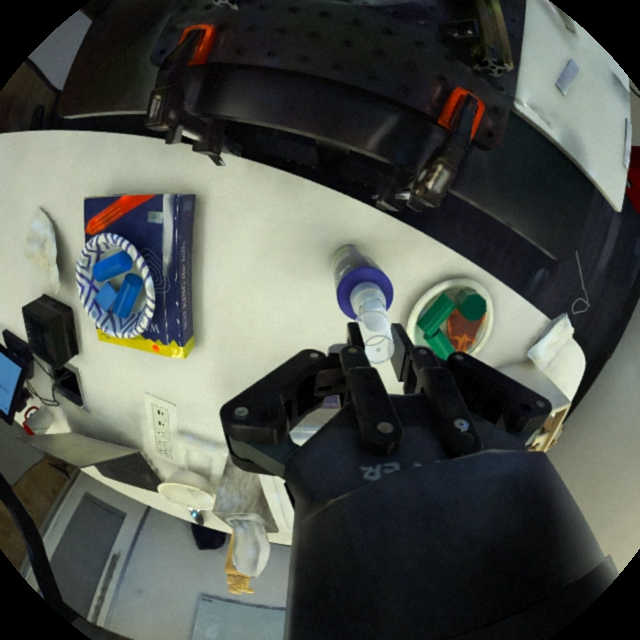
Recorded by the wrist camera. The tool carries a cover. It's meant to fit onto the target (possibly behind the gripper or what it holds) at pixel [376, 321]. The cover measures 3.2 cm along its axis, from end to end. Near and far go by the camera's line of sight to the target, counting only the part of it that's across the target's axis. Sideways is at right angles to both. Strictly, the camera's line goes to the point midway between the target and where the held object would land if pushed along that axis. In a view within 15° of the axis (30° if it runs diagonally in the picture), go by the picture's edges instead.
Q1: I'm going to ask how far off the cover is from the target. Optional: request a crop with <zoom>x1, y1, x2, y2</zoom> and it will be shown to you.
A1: <zoom>320, 280, 420, 380</zoom>
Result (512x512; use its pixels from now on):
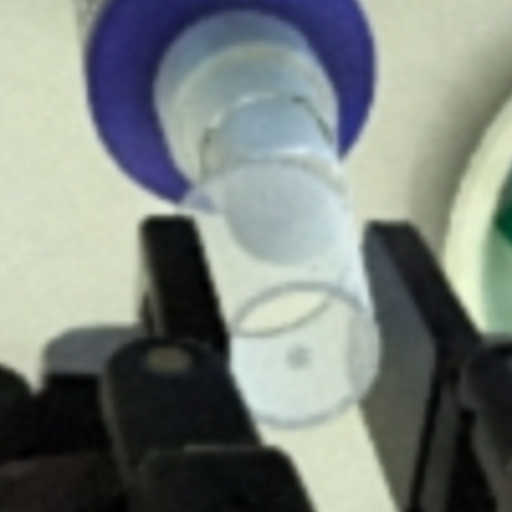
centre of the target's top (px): (290, 209)
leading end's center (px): (259, 248)
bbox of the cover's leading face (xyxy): [163, 157, 354, 335]
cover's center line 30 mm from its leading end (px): (297, 352)
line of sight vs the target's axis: 27.2°
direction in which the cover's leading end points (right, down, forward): [0.03, -0.36, 0.93]
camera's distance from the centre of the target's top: 18.8 cm
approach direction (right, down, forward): [0.01, -0.42, 0.91]
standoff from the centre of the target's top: 4.3 mm
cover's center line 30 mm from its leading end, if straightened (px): (300, 366)
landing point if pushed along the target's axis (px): (254, 234)
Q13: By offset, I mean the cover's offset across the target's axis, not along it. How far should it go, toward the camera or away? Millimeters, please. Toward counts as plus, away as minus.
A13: +1.5 mm
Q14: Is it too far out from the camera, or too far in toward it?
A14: Too far out from the camera, 1.5 mm.
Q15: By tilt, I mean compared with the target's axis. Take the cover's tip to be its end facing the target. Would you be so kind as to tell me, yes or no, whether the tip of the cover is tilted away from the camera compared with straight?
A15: Yes
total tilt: 3.6°
